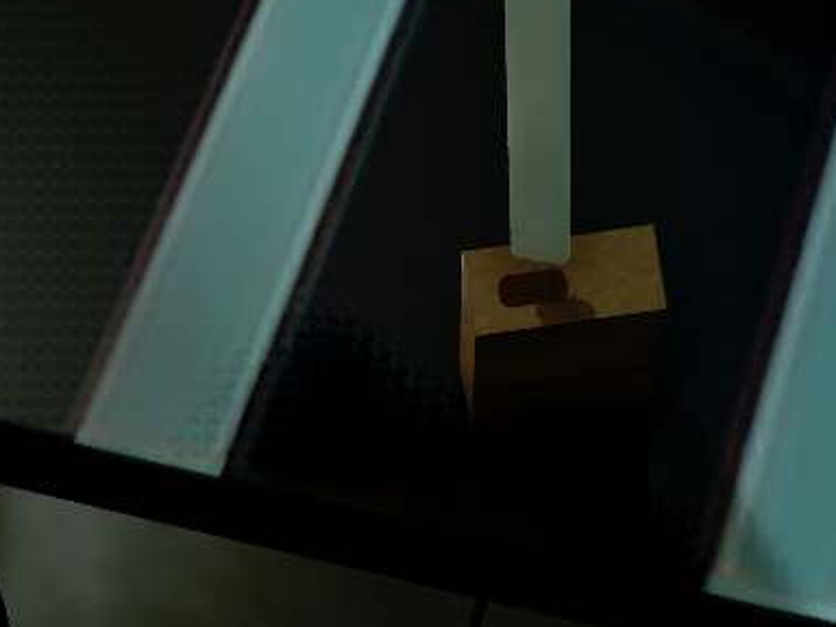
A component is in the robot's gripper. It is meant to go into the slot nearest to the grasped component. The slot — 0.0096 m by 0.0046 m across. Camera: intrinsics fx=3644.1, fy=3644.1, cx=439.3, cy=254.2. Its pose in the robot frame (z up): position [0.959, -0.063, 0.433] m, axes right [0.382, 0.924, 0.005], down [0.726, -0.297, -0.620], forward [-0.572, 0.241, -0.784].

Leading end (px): [540, 251]
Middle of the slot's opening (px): [533, 288]
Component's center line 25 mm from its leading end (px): [539, 153]
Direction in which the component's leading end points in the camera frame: [0.03, 0.51, 0.86]
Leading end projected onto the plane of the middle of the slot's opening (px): [539, 257]
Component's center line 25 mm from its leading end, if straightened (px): [545, 200]

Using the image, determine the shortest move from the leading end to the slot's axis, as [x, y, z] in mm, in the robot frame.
[3.2, -2.4, -1.7]

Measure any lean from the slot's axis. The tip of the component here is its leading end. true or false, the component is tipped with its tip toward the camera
true

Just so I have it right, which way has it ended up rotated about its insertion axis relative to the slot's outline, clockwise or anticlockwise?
Clockwise

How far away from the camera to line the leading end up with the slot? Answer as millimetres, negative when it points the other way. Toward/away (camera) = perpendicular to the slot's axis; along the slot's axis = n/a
-4.3

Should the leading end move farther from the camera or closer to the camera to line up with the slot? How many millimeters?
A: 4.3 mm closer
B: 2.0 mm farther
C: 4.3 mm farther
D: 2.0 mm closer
A

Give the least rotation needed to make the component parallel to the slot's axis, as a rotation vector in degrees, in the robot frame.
[4, 15, 1]

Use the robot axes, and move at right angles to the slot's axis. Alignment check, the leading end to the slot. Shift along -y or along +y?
-y

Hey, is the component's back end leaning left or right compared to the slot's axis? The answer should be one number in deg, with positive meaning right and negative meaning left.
-3

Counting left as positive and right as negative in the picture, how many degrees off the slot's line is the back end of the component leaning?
3°
